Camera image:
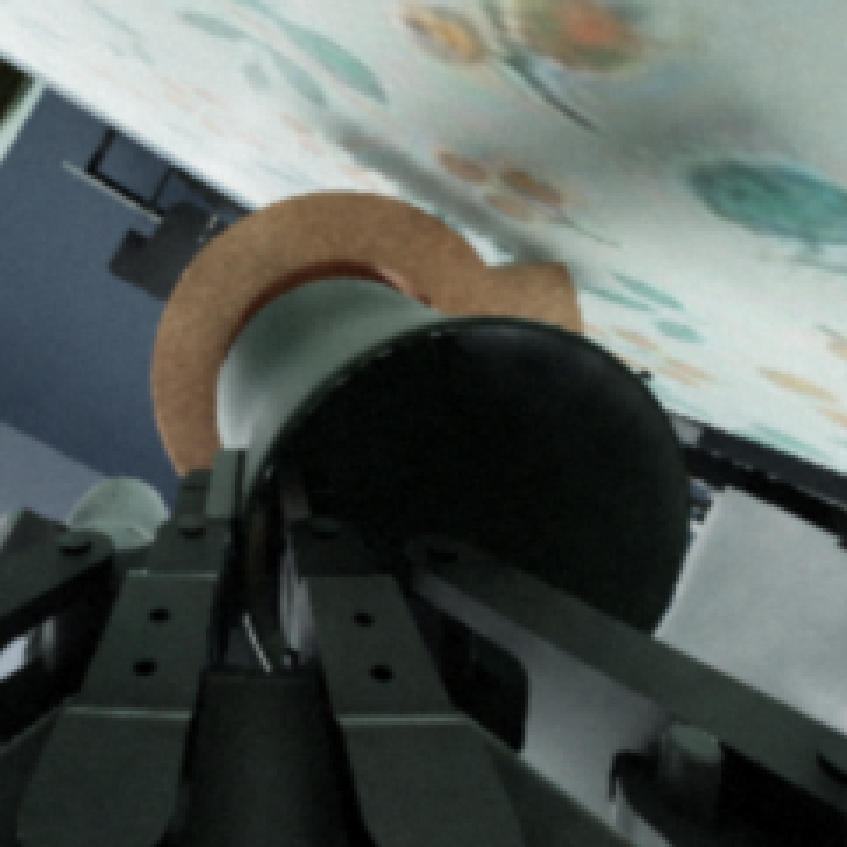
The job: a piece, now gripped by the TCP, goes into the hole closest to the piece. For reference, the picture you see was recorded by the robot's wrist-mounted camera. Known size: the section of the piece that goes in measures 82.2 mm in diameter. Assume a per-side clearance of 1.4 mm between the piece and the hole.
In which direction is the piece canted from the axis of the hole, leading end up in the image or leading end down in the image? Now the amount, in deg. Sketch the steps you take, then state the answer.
Leading end at (337, 399)
50 mm back along its center line: (389, 456)
If it were straight, that would be at (380, 443)
The difference has a component of 13.6 px down in the image
At about 3.74 px/mm, that's 13.6 / 3.74 = 3.6 mm
Its rear end leans asin(3.6 / 50) = 4° that way, so its leading end points up in the image
Answer: up, 4°

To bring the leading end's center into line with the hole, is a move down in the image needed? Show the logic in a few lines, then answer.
Leading end at (337, 399), hole at (339, 379)
Gap along the axis ≈ 14.5 mm
Pushed straight in, it lands at (328, 389)
Its miss has a component of 10.8 px down in the image
Scale that way ≈ 2.74 px/mm
Offset = 10.8 / 2.74 = 3.9 mm
Answer: no

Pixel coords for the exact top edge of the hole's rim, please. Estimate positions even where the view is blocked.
(341, 260)

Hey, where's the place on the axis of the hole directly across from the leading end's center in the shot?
(349, 387)
